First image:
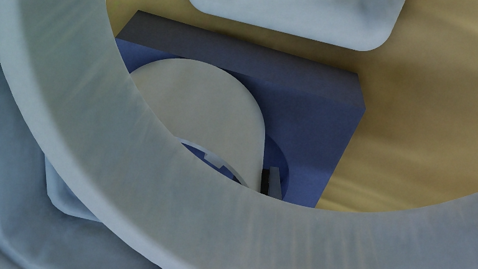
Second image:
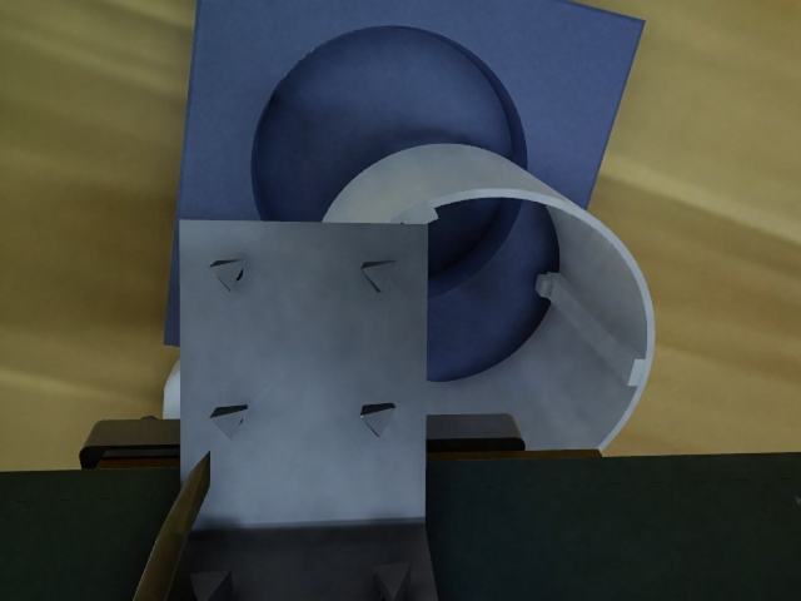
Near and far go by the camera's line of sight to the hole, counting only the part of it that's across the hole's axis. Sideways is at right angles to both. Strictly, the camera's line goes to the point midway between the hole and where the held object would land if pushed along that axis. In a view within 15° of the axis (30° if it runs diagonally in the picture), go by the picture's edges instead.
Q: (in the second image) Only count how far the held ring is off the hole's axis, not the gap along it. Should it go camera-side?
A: Yes.
